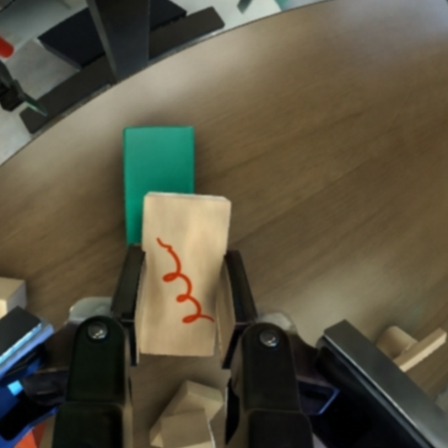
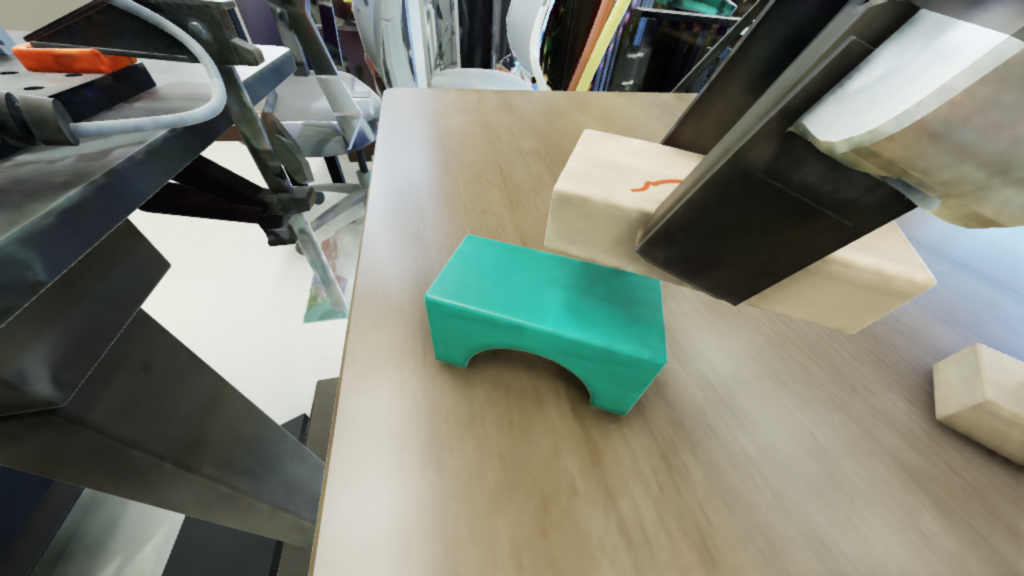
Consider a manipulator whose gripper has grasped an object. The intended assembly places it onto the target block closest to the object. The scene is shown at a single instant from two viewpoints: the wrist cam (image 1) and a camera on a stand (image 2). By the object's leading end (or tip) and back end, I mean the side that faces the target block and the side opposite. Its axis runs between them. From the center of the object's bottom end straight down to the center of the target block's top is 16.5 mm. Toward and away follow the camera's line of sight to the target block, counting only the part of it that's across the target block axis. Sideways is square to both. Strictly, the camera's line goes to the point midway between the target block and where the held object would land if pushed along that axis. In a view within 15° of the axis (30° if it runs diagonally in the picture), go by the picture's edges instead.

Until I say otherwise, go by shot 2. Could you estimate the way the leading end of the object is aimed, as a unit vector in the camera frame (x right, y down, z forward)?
[-0.05, 0.64, 0.77]

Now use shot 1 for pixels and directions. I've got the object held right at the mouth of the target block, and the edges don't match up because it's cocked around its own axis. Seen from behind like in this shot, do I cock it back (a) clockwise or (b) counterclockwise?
b

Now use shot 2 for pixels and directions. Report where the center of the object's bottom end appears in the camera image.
(684, 245)

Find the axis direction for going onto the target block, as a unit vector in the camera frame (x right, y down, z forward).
[-0.07, 0.71, 0.70]

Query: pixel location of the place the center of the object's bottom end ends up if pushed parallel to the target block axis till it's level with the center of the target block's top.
(655, 294)

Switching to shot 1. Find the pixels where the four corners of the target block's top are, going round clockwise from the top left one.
(122, 126), (194, 125), (194, 262), (127, 264)

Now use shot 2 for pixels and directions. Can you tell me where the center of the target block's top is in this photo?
(550, 286)

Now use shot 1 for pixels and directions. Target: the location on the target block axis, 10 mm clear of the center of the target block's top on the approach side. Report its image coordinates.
(160, 198)

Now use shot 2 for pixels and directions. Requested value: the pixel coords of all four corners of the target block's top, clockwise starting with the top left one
(466, 231), (662, 276), (670, 365), (420, 297)

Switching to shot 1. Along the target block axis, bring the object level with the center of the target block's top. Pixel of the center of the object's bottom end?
(176, 258)

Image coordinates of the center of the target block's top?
(159, 196)

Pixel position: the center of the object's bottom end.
(180, 270)

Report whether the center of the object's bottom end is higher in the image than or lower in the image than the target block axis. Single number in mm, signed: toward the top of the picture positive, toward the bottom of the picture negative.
-27.8

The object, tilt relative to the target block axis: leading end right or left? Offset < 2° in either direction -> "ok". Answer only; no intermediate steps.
right

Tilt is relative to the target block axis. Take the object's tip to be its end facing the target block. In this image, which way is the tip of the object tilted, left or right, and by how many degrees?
Right, 5 degrees

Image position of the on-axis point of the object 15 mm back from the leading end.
(181, 285)
